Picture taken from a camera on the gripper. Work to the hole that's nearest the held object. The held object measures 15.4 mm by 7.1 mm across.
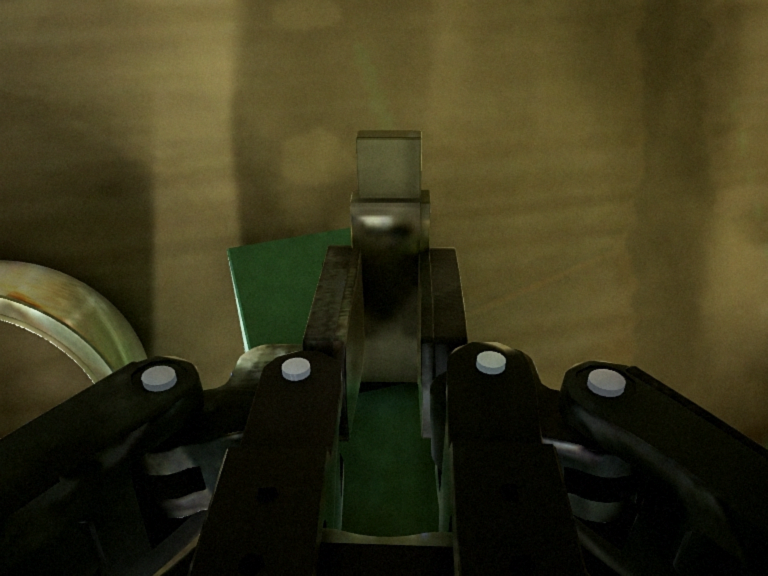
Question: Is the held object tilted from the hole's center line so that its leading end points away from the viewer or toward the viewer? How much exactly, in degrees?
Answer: 7° toward

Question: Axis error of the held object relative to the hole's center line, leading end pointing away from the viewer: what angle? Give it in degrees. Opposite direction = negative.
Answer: -7

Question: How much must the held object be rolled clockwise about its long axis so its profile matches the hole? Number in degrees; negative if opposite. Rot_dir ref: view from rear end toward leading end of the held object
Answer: -19

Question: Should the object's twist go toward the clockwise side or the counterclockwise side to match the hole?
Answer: counterclockwise

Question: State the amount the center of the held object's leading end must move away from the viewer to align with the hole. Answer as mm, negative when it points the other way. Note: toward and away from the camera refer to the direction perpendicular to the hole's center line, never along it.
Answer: 0.5

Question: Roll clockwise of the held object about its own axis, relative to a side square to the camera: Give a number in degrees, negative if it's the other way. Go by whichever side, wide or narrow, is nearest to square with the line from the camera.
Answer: 2

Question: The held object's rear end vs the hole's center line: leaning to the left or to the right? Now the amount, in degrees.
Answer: 0°

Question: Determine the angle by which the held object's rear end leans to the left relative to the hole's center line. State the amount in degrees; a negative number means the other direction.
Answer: 0

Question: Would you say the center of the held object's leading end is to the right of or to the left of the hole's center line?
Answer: Right

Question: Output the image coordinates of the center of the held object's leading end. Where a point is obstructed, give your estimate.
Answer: (391, 374)

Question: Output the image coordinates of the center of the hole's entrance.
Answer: (384, 374)

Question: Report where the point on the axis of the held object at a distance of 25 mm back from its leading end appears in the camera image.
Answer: (391, 279)

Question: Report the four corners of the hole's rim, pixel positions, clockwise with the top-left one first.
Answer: (343, 369), (412, 354), (424, 379), (353, 395)

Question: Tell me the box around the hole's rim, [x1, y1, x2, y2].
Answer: [343, 354, 424, 395]

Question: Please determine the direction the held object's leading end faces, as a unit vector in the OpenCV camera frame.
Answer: [0.01, 0.85, 0.52]

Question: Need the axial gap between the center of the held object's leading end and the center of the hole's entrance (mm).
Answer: 0.5

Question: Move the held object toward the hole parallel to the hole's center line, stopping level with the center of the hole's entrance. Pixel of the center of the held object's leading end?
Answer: (391, 376)

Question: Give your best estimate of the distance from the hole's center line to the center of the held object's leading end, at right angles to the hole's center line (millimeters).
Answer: 1.9
